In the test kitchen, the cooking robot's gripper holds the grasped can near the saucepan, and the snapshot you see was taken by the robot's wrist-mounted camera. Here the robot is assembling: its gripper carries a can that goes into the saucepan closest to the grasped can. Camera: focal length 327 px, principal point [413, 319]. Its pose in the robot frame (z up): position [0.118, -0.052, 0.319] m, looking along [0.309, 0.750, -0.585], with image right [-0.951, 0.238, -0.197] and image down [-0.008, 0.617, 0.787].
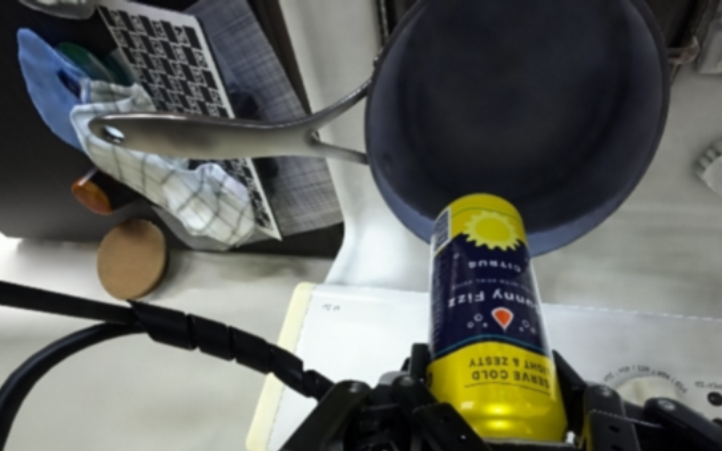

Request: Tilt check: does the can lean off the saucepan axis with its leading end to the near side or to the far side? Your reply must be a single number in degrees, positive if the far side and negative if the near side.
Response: -0.1

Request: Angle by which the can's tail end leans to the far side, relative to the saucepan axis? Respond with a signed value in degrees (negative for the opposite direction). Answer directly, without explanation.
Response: 0.1

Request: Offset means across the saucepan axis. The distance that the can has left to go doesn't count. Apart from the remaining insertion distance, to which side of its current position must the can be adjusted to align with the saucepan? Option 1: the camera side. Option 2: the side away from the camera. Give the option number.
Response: 1

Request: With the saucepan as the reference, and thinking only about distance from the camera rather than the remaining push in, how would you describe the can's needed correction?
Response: Closer to the camera

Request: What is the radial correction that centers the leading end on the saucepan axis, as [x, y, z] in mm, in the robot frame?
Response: [-14.5, -33.0, 0.0]

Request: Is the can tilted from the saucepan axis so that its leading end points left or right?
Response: Left

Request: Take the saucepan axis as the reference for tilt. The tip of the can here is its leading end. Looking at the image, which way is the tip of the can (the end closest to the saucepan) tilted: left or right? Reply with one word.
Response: left

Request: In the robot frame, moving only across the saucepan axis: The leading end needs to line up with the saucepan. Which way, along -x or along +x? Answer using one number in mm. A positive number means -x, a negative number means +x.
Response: 14
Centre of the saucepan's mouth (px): [497, 157]
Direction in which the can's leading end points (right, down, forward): [0.06, -0.80, 0.60]
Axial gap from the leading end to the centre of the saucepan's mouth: 21 mm
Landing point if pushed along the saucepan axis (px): [478, 208]
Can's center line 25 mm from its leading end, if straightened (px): [472, 252]
